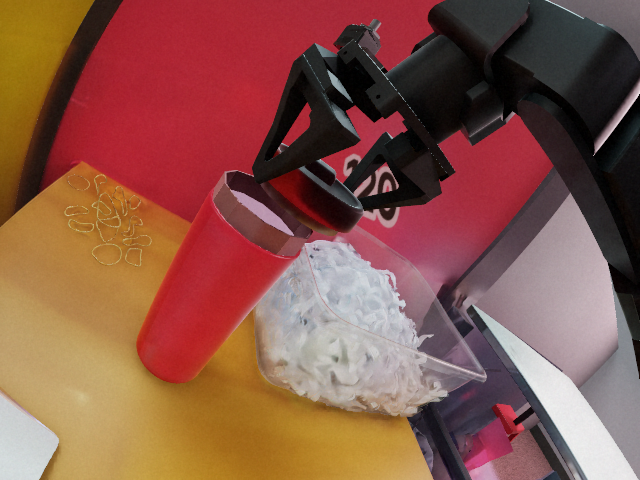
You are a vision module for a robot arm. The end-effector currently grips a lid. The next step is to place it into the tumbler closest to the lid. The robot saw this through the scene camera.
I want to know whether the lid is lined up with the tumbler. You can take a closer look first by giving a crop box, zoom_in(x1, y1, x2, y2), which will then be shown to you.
zoom_in(170, 120, 370, 320)
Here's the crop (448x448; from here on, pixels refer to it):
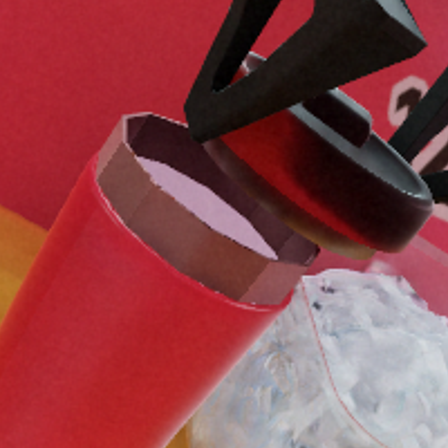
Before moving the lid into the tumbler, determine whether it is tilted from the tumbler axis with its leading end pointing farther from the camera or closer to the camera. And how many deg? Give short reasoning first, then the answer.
If it were straight, the lid would be seen about 75° from end-on
It's seen about 76° from end-on
Its back end leans 76 - 75 = 1° farther from the camera, so its leading end points closer to the camera
Answer: closer, 1°
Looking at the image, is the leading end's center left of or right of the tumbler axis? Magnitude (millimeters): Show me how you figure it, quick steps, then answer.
Leading end at [287, 187], tumbler at [223, 184]
Gap along the axis ≈ 9.6 mm
Pushed straight in, it lands at [270, 209]
Its miss has a component of 52.9 px right
Scale that way ≈ 3.06 px/mm
Offset = 52.9 / 3.06 = 17.3 mm
Answer: right, 17.3 mm
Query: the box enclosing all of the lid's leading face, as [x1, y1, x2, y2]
[196, 121, 373, 260]
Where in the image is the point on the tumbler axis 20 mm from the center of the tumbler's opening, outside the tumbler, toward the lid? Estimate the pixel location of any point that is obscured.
[259, 135]
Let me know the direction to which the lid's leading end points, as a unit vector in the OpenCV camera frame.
[-0.60, 0.74, 0.30]
